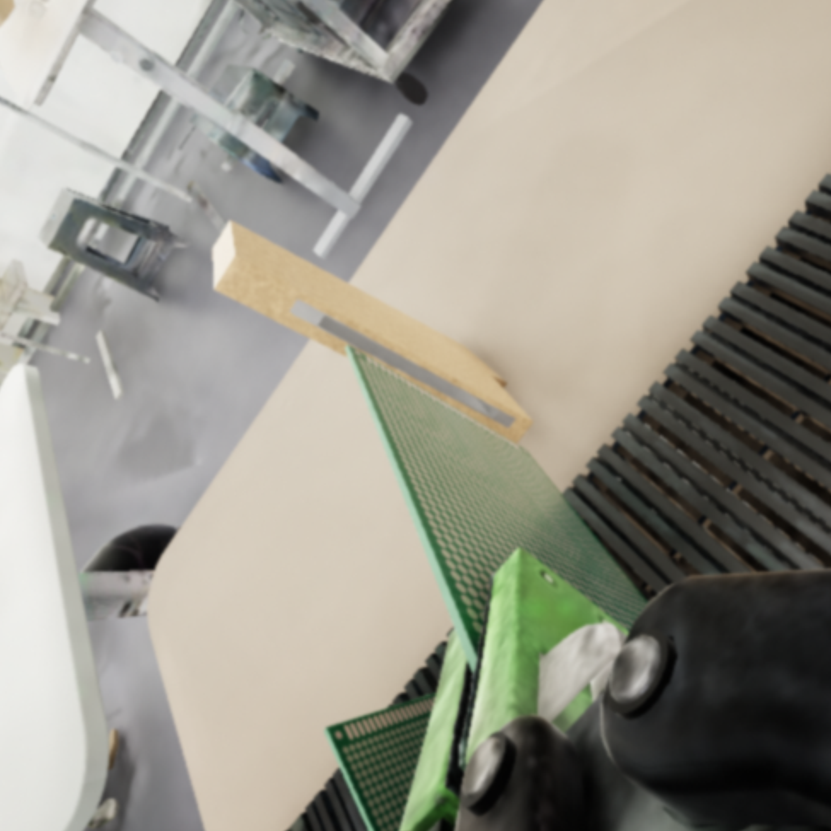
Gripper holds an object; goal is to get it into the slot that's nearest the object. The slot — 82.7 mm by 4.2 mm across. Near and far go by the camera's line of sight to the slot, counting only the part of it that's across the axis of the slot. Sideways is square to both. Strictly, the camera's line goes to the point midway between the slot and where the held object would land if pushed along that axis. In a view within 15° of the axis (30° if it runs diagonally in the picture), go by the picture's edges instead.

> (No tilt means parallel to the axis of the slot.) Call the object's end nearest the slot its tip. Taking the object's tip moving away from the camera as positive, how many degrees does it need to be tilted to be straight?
-4°
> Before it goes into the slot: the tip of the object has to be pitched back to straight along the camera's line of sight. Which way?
Toward the lens
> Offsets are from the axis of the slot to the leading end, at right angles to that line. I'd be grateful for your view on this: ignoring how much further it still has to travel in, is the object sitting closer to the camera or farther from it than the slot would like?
farther
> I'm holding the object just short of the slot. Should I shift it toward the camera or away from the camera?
I should shift it toward the camera.
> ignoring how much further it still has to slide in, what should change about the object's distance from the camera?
make it closer
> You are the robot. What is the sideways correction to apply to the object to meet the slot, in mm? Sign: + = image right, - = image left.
-1.5 mm
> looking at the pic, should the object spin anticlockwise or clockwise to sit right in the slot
anticlockwise
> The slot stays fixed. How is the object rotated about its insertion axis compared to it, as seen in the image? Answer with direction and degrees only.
clockwise 2 degrees
